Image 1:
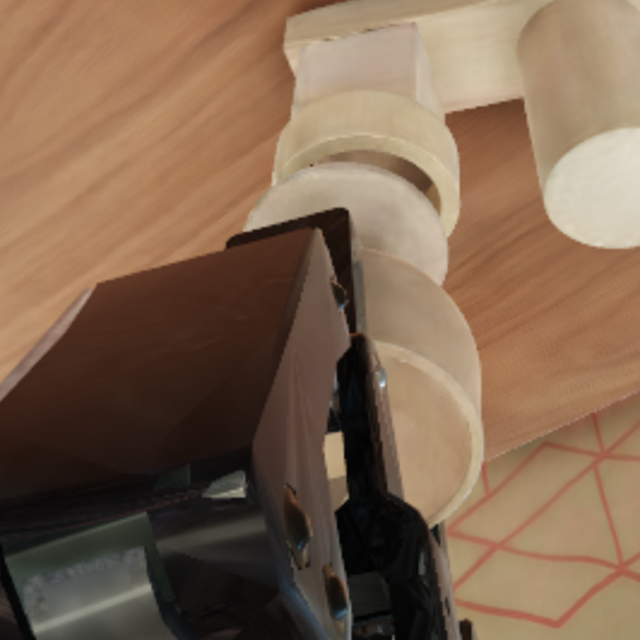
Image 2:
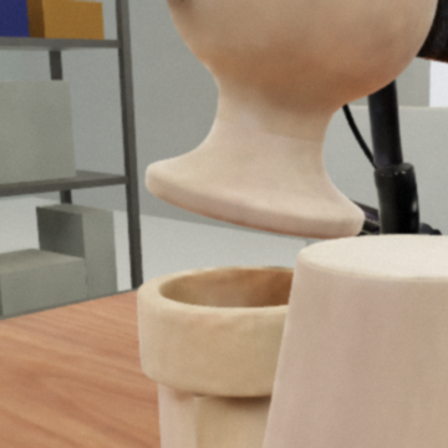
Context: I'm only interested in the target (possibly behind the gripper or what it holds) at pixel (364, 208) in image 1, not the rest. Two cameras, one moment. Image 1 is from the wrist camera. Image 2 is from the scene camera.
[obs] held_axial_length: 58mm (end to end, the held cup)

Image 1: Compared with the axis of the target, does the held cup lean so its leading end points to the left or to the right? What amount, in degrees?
Left, 1 degree

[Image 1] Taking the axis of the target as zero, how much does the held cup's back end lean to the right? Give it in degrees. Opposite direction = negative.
1

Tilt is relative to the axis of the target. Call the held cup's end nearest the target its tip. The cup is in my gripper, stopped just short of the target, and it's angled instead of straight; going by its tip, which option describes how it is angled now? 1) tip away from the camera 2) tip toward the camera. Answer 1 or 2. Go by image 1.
1

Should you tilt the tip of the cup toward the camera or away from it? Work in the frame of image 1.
toward

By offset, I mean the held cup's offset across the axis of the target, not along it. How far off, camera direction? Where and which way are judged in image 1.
1.8 mm too close to the camera.

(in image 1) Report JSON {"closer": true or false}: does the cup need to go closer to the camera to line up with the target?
{"closer": false}
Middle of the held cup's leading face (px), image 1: [344, 248]
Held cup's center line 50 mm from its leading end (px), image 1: [338, 420]
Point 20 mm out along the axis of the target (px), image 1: [361, 278]
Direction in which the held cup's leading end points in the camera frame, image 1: [0.00, -0.54, 0.84]
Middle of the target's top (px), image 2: [245, 286]
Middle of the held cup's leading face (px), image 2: [253, 210]
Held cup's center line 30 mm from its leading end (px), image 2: [287, 46]
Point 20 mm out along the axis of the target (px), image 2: [243, 179]
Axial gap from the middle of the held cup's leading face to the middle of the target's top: 13.8 mm
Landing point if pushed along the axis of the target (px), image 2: [254, 281]
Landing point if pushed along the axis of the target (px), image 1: [347, 201]
